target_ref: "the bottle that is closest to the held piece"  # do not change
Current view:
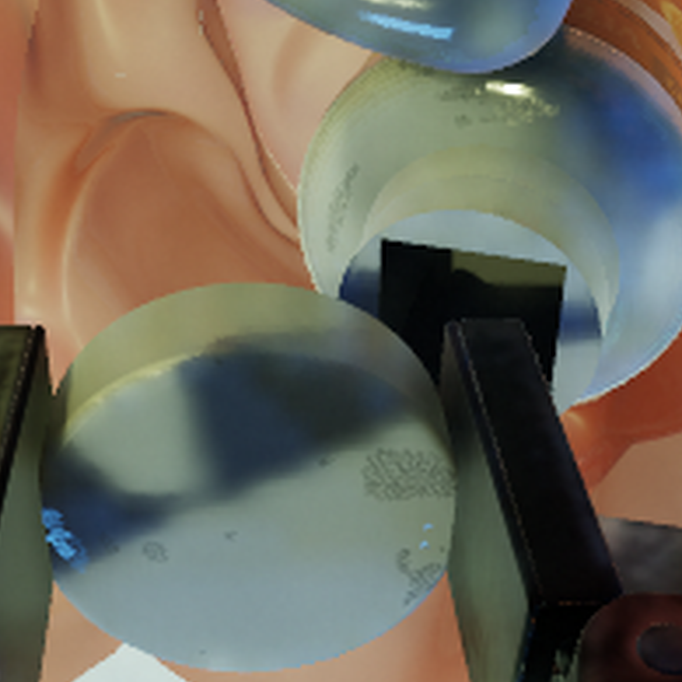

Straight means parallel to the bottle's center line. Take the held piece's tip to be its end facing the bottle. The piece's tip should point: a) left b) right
b
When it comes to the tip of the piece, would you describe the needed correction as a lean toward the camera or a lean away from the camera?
Toward
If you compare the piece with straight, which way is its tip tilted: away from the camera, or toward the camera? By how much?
Away from the camera, 9 degrees
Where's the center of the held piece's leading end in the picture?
[246, 457]
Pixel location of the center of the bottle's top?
[466, 331]
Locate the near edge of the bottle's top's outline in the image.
[519, 222]
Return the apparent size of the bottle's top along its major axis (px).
271 px
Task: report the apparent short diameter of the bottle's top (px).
221 px
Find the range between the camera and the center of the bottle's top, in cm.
13.2 cm
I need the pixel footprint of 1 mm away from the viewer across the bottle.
7.2
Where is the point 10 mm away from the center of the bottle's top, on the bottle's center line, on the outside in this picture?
[449, 381]
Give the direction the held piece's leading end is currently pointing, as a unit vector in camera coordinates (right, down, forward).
[-0.08, -0.47, 0.88]
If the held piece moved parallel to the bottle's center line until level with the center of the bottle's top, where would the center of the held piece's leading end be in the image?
[328, 305]
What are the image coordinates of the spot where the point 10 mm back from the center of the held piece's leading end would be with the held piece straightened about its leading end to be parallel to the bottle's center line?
[209, 524]
